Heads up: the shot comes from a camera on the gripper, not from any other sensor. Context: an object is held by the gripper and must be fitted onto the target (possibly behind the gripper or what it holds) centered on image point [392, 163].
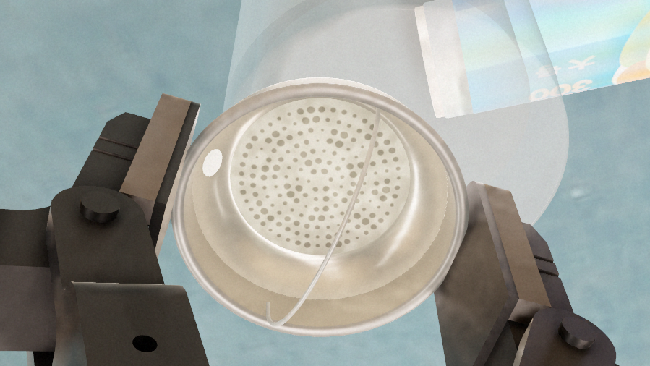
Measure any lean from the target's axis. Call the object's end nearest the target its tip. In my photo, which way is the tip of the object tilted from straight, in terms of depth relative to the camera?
Away from the camera

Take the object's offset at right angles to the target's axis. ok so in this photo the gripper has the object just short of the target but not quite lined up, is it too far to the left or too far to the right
too far to the left

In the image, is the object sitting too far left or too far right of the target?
Left
